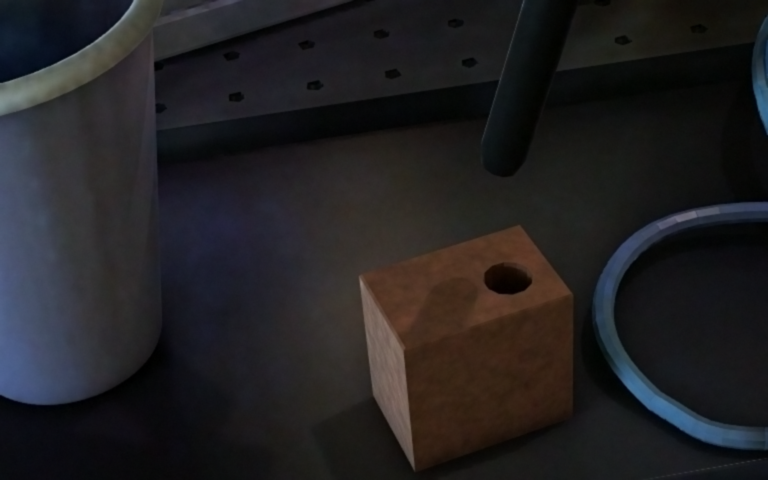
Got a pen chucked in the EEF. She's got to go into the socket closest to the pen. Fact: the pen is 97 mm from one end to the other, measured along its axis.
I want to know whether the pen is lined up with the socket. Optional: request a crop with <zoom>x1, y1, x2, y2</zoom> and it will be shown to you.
<zoom>280, 0, 610, 330</zoom>
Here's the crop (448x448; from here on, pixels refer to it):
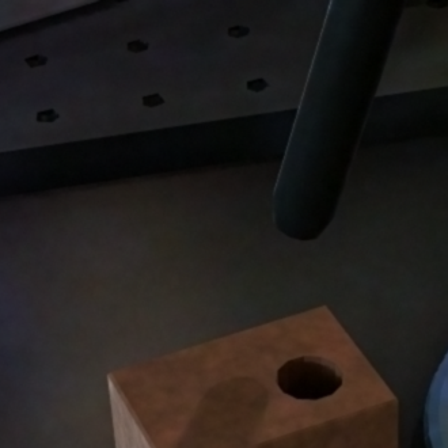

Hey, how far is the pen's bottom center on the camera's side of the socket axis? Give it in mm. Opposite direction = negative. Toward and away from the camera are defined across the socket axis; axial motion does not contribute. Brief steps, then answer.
Bottom at [298, 222], socket at [309, 377]
Gap along the axis ≈ 30.2 mm
Pushed straight in, it lands at [303, 360]
Its miss has a component of 17.2 px away from the camera
Scale that way ≈ 3.74 px/mm
Offset = 17.2 / 3.74 = 4.6 mm
=> -4.6

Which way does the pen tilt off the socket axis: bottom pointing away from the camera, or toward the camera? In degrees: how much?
away, 5 deg

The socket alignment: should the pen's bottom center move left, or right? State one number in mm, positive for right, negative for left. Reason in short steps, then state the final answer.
Bottom at [298, 222], socket at [309, 377]
Gap along the axis ≈ 30.2 mm
Pushed straight in, it lands at [303, 360]
Its miss has a component of 5.5 px left
Scale that way ≈ 5.75 px/mm
Offset = 5.5 / 5.75 = 1.0 mm
=> 1.0

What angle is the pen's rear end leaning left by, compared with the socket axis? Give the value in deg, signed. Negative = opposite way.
-15

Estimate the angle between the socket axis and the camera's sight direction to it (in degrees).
49 deg

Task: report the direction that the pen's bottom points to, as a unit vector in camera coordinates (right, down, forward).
[-0.17, 0.69, 0.70]

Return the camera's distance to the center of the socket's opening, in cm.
33.9 cm
